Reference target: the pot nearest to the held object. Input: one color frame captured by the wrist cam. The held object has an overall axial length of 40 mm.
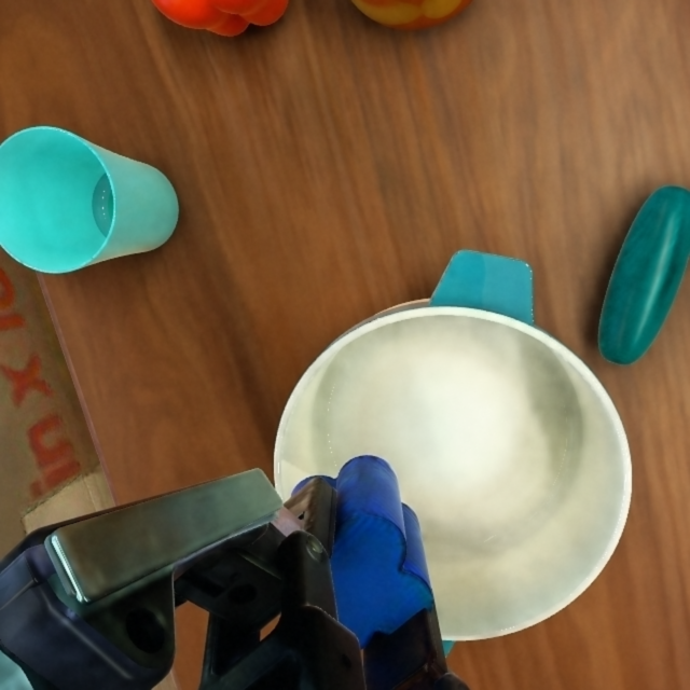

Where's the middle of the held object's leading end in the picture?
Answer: [354, 514]
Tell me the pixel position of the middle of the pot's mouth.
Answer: [444, 483]
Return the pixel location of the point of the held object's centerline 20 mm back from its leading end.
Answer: [354, 547]
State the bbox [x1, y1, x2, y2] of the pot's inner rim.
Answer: [280, 316, 623, 634]
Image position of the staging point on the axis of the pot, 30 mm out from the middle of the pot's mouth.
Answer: [447, 524]
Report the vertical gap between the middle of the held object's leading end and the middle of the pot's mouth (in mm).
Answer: 18.6
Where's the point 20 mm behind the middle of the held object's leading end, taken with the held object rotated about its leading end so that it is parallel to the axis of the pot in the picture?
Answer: [346, 546]
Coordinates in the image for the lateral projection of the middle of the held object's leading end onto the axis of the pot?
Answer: [446, 507]
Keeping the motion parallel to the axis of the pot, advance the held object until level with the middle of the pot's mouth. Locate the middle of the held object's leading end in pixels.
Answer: [361, 490]
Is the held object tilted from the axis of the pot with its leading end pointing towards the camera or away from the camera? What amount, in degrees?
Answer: 1° towards
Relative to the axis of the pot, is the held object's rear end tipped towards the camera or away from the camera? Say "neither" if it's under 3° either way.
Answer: neither
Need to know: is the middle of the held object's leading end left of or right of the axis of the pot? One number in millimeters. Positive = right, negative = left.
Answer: -29.0
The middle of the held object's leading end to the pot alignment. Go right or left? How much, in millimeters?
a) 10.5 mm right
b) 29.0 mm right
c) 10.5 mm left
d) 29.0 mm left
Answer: b
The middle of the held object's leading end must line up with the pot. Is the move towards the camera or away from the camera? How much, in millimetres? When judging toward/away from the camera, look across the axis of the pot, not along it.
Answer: 7.0 mm towards
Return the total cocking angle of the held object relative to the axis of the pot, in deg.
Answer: 6
